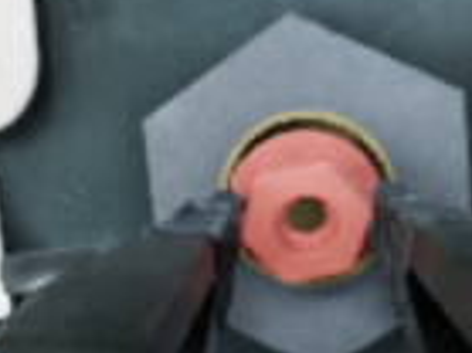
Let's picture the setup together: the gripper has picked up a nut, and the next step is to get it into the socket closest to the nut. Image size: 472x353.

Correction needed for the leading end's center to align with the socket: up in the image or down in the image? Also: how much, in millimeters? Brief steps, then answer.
Leading end at (305, 205), socket at (307, 200)
Gap along the axis ≈ 5.8 mm
Pushed straight in, it lands at (308, 200)
Its miss has a component of 0.8 px up in the image
Scale that way ≈ 4.26 px/mm
Offset = 0.8 / 4.26 = 0.2 mm
So: Down, 0.2 mm

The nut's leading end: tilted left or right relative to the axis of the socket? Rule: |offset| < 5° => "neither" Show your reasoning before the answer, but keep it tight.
Leading end at (305, 205)
10 mm back along its center line: (306, 221)
If it were straight, that would be at (300, 214)
The difference has a component of 6.5 px right
At about 4.81 px/mm, that's 6.5 / 4.81 = 1.4 mm
Its rear end leans asin(1.4 / 10) = 8° that way, so its leading end points left
So: Left

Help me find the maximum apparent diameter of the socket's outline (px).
165 px

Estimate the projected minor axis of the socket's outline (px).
160 px

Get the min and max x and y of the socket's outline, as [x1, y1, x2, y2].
[226, 118, 390, 279]

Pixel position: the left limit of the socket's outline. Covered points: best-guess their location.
(226, 198)

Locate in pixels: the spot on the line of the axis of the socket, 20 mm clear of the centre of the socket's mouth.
(296, 220)

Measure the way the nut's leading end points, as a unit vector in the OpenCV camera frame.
[0.01, -0.16, 0.99]

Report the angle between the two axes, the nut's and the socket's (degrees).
11°
